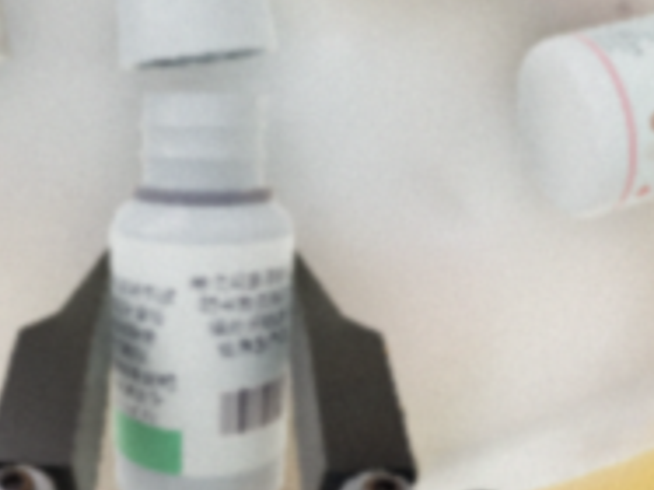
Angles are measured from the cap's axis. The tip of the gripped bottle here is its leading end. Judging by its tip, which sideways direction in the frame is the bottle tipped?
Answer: Right

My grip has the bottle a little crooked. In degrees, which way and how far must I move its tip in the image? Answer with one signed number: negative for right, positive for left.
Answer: 7°

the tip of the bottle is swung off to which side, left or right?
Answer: right
